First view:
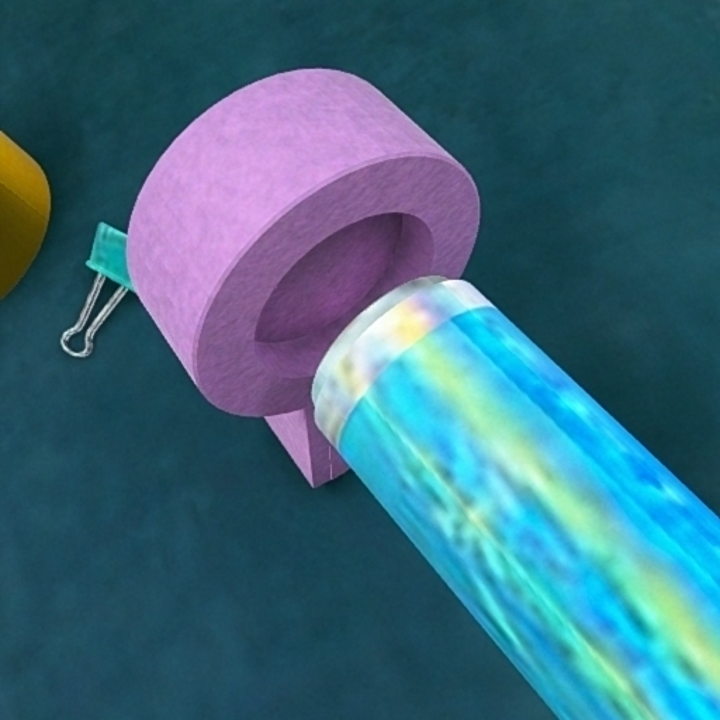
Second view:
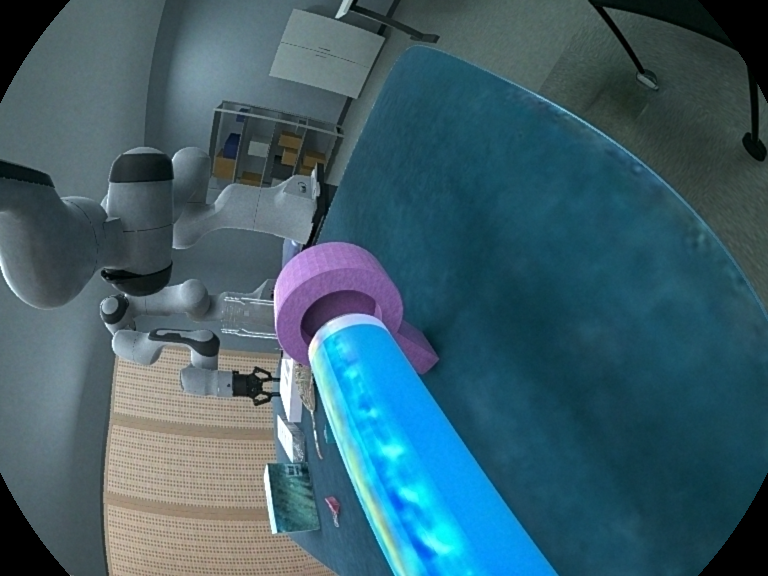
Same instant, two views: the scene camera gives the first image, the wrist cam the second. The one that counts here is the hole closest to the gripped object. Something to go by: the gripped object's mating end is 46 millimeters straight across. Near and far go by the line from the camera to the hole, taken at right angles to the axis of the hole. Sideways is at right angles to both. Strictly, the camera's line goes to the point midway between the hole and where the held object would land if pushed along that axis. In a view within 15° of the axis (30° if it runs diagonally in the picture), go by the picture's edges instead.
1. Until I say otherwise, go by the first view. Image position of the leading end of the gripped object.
x=383, y=345
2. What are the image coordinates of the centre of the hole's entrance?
x=348, y=301
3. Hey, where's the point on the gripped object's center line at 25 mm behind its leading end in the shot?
x=458, y=424
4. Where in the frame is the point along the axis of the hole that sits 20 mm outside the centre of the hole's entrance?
x=398, y=360
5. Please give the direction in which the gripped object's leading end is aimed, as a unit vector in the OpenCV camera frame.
[-0.61, -0.68, 0.41]
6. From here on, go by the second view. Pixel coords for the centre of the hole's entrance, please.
x=342, y=325
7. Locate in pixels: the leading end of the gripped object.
x=347, y=342
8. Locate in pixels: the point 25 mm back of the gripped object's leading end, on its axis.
x=361, y=373
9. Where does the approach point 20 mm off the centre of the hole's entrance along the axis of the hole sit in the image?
x=350, y=348
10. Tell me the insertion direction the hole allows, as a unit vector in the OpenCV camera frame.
[-0.33, -0.52, 0.79]
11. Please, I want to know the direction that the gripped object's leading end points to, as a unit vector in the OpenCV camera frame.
[-0.38, -0.49, 0.78]
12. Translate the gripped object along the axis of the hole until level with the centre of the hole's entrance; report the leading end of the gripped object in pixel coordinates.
x=341, y=326
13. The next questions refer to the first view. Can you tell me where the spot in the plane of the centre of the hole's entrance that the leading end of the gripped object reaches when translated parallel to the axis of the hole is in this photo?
x=346, y=301
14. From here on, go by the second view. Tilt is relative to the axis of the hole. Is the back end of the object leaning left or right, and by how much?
Right, 4°
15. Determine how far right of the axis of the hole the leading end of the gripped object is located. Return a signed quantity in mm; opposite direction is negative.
-0.6
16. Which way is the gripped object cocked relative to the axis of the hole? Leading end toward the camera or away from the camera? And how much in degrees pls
1° away
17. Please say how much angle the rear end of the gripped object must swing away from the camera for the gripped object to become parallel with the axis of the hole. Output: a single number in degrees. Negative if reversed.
+1
